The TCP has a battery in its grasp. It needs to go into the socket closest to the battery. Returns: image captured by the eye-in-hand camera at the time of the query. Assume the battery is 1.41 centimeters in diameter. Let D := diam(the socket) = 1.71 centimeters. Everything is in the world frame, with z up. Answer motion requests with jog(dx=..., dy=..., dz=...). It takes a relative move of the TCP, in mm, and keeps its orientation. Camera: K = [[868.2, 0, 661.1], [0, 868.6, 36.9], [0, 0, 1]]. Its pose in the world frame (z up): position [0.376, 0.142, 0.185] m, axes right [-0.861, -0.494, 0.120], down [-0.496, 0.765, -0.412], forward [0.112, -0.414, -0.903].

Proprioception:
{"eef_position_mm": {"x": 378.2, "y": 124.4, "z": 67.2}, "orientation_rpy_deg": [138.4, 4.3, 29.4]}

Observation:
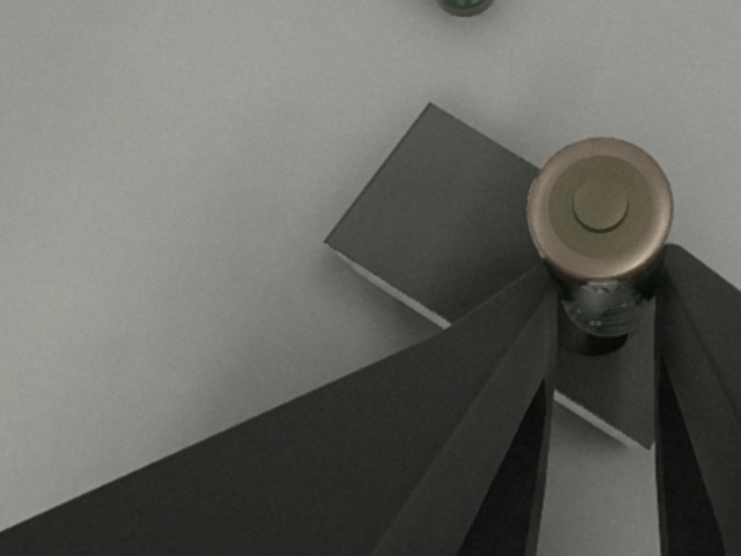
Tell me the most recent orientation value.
[138.4, 4.3, 29.4]
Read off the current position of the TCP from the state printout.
{"x": 378.2, "y": 124.4, "z": 67.2}
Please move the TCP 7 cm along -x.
jog(dx=-70.0, dy=0.0, dz=0.0)
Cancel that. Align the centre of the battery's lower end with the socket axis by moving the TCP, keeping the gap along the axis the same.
jog(dx=1.4, dy=1.0, dz=0.0)
